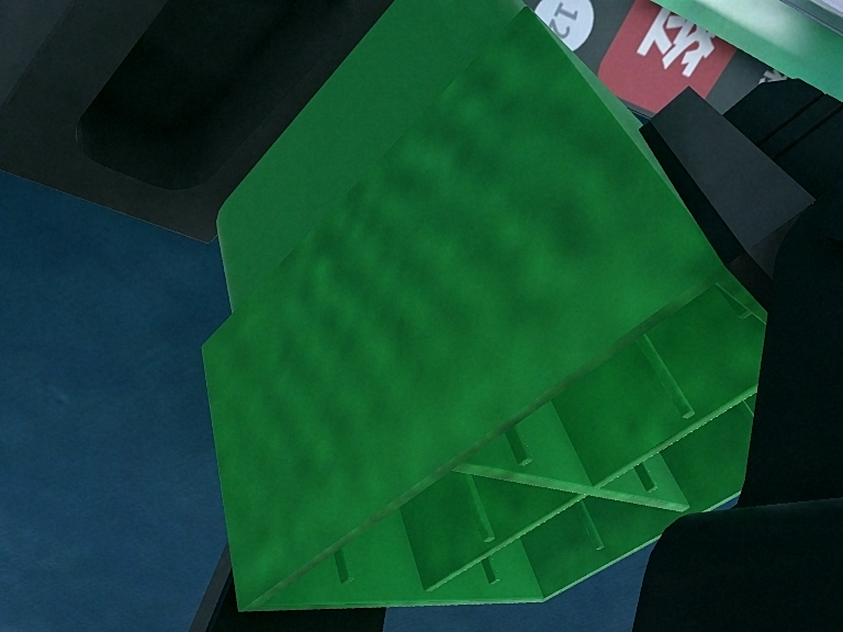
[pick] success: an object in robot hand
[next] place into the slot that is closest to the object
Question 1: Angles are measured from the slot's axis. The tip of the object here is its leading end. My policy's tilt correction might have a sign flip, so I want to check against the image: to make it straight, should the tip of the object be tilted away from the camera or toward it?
The tip should be tilted toward the camera.

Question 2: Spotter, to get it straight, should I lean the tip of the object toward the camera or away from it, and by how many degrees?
Toward the camera, 5.5°

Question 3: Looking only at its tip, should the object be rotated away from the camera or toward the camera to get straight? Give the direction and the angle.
Toward the camera, 5.5°

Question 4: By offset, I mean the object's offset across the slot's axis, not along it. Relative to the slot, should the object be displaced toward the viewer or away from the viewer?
Away from the viewer

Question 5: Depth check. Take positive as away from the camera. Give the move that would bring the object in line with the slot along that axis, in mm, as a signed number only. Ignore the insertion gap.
+8.2

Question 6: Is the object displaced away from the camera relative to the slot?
No

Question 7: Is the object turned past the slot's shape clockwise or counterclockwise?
counterclockwise

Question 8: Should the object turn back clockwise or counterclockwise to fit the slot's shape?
clockwise

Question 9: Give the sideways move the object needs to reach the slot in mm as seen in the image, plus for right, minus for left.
-23.2 mm

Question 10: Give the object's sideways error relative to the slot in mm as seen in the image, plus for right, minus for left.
+23.2 mm

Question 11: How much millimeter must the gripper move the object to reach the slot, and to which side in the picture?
23.2 mm to the left
